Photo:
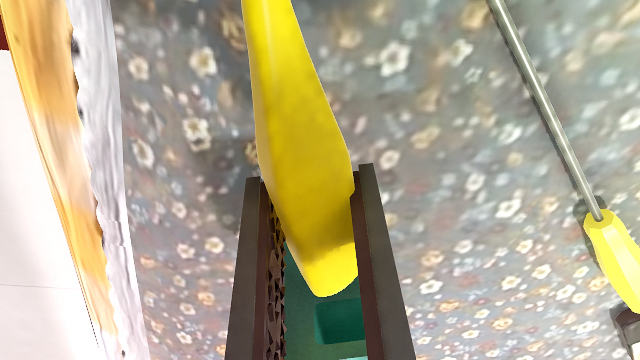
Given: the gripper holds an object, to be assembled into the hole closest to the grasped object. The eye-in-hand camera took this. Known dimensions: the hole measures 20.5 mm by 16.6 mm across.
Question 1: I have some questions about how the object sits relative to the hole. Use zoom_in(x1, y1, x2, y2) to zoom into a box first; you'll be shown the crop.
zoom_in(230, 30, 560, 360)
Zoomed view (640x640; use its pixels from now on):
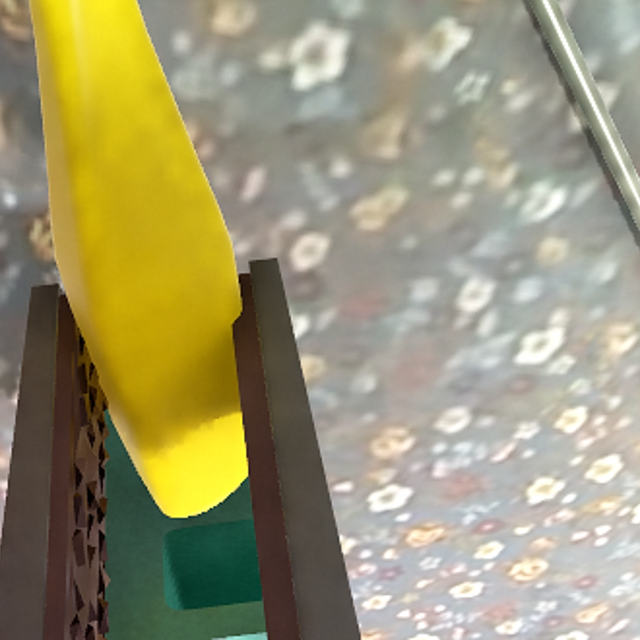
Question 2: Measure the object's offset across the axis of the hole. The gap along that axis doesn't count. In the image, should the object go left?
No
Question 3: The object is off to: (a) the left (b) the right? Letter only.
a
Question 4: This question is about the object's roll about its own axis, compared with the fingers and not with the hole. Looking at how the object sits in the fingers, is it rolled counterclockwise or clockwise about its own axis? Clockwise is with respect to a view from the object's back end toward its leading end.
Counterclockwise
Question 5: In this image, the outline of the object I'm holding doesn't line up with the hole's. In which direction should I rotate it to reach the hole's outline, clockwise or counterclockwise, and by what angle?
Clockwise, 25°.
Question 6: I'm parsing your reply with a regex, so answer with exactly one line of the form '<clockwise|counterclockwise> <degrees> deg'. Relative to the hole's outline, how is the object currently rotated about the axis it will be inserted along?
counterclockwise 25 deg
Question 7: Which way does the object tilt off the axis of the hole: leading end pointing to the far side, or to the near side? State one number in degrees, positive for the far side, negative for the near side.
13
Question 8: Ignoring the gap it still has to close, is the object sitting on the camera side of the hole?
No
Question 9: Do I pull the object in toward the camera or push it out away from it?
Pull it in toward the camera, 4 mm.
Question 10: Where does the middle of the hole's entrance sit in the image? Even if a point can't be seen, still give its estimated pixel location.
(219, 562)
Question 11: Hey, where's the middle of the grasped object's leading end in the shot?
(198, 482)
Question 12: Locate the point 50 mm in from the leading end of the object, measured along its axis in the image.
(156, 305)
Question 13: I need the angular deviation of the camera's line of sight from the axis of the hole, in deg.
32°
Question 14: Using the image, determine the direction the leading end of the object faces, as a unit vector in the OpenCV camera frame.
[0.13, 0.62, 0.78]
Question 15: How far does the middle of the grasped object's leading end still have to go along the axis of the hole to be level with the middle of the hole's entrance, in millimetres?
19 mm
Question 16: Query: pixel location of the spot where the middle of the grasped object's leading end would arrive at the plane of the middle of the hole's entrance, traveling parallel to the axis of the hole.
(211, 544)
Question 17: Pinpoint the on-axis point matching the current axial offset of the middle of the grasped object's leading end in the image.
(207, 500)
